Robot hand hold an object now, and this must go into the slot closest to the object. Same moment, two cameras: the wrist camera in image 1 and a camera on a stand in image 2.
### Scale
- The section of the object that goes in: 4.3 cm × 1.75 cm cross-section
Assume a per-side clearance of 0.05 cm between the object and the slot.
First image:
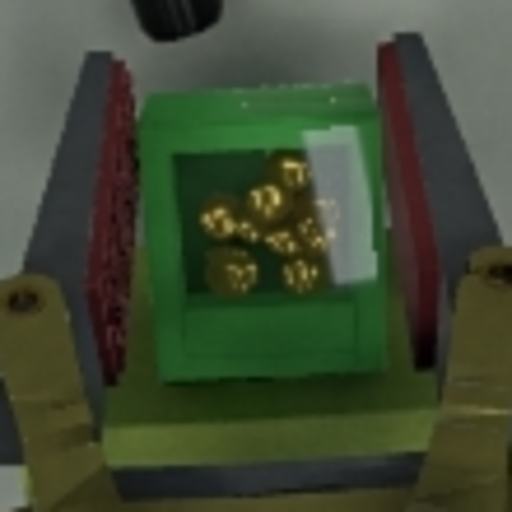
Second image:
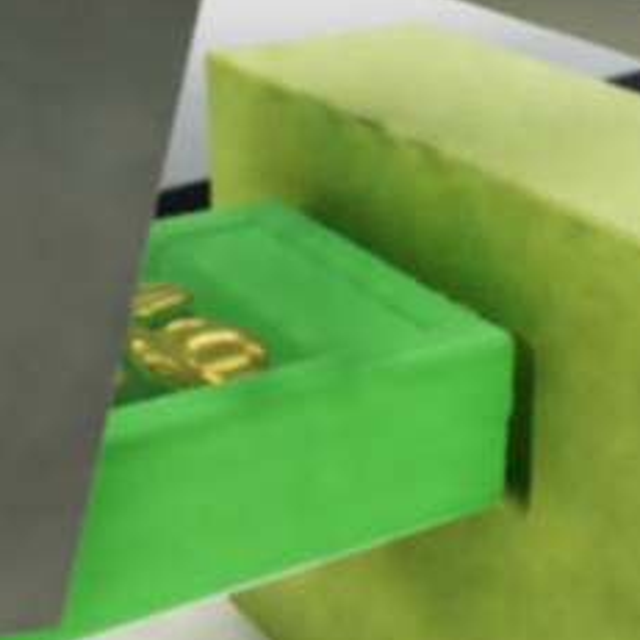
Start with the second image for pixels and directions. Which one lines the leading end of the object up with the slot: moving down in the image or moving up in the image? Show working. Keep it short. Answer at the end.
Leading end at (387, 335), slot at (394, 354)
Gap along the axis ≈ 0.9 mm
Pushed straight in, it lands at (395, 333)
Its miss has a component of 19.6 px up in the image
Scale that way ≈ 10.23 px/mm
Offset = 19.6 / 10.23 = 1.9 mm
Final answer: down
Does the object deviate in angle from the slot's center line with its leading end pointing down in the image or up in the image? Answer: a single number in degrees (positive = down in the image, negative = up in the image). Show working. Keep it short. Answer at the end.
Leading end at (387, 335)
20 mm back along its center line: (200, 382)
If it were straight, that would be at (202, 384)
The difference has a component of 2.9 px up in the image
At about 11.06 px/mm, that's 2.9 / 11.06 = 0.3 mm
Its rear end leans asin(0.3 / 20) = 1° that way, so its leading end points down in the image
Final answer: +1
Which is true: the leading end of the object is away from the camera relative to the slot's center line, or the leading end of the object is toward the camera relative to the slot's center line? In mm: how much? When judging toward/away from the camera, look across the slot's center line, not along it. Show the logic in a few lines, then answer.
The second image: leading end at (387, 335), slot at (394, 354)
The first image: leading end at (272, 355), slot at (273, 352)
Let g be the gap along the axis, d the offset away from the second image's camera, and s the offset downward in the second image
s ≈ -1.9 mm
In the second image it looks 0.1 mm out along the axis: 0.87 g + 0.5 d = 0.1
In the first image it looks -0.3 mm across the axis (right is positive): 0.89 d - 0.45 s = -0.3
Solving: g = 0.9 mm, d = -1.3 mm
Final answer: toward, 1.3 mm
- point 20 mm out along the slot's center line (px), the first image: (266, 265)
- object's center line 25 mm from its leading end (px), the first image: (266, 245)
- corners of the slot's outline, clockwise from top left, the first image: (164, 334), (380, 319), (389, 370), (158, 385)
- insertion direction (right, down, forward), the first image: [0.09, 0.96, 0.25]
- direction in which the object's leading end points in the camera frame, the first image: [0.07, 0.96, 0.26]
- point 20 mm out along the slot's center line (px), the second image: (210, 404)
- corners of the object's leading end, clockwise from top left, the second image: (280, 192), (522, 332), (515, 506), (282, 337)
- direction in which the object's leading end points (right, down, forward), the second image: [0.82, -0.18, 0.54]
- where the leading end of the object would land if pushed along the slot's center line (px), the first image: (272, 359)
